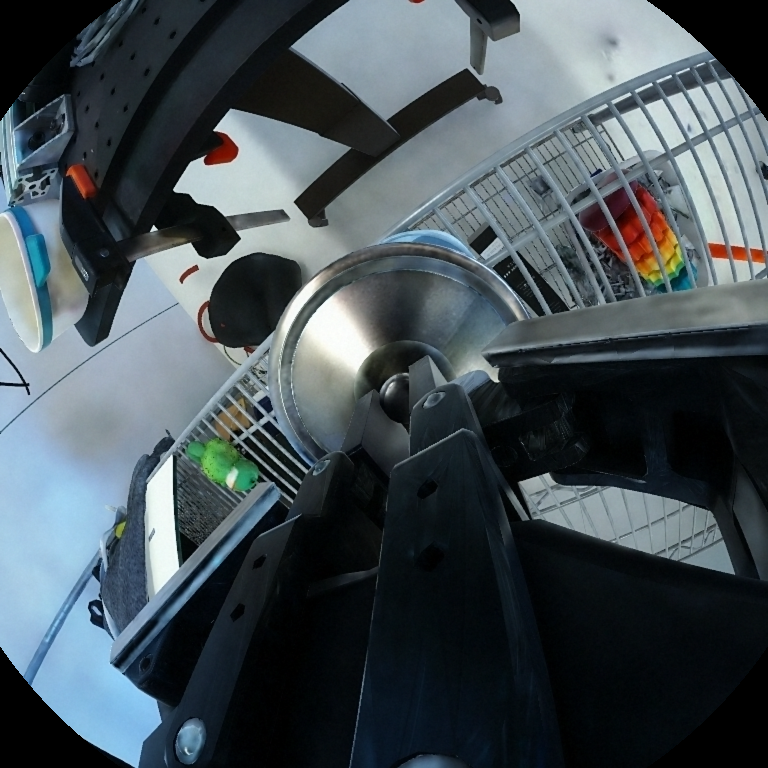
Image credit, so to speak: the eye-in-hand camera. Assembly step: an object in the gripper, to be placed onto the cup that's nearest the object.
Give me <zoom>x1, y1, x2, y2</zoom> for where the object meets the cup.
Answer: <zoom>170, 180, 580, 590</zoom>
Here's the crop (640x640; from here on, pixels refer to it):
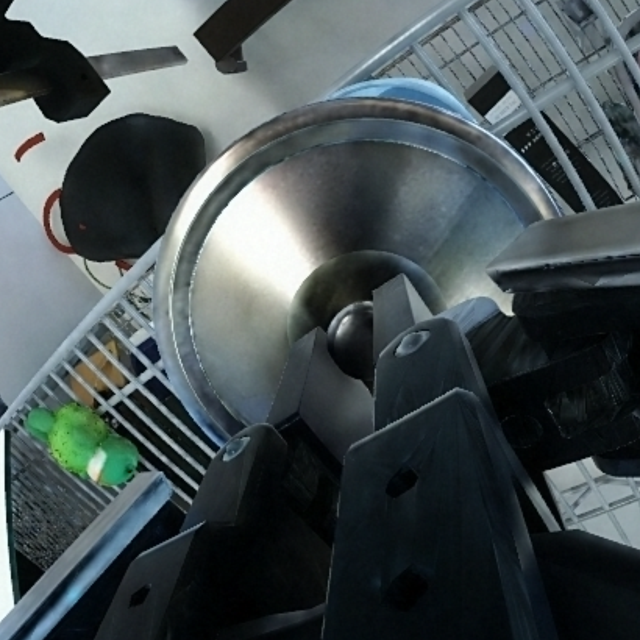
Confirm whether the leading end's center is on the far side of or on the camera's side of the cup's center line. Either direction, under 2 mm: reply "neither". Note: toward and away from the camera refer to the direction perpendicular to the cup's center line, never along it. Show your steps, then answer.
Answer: Leading end at [368, 322], cup at [389, 190]
Gap along the axis ≈ 13.3 mm
Pushed straight on, it lands at [376, 293]
Its miss has a component of 102.2 px away from the camera
Scale that way ≈ 3.85 px/mm
Offset = 102.2 / 3.85 = 26.5 mm
Answer: far side
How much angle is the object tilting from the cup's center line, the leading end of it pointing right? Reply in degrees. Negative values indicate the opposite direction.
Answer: -7
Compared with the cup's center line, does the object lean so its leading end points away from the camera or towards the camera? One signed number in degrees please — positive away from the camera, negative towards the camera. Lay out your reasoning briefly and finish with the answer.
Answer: Leading end at [368, 322]
10 mm back along its center line: [368, 340]
If it were straight, that would be at [360, 348]
The difference has a component of 9.6 px towards the camera
At about 3.85 px/mm, that's 9.6 / 3.85 = 2.5 mm
Its tail end leans asin(2.5 / 10) = 14° that way, so its leading end points away from the camera
Answer: 14
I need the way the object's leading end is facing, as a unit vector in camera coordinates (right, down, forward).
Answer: [0.04, -0.35, 0.93]
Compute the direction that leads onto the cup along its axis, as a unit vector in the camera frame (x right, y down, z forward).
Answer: [0.22, -0.53, 0.82]
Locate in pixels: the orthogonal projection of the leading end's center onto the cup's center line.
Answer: [380, 210]
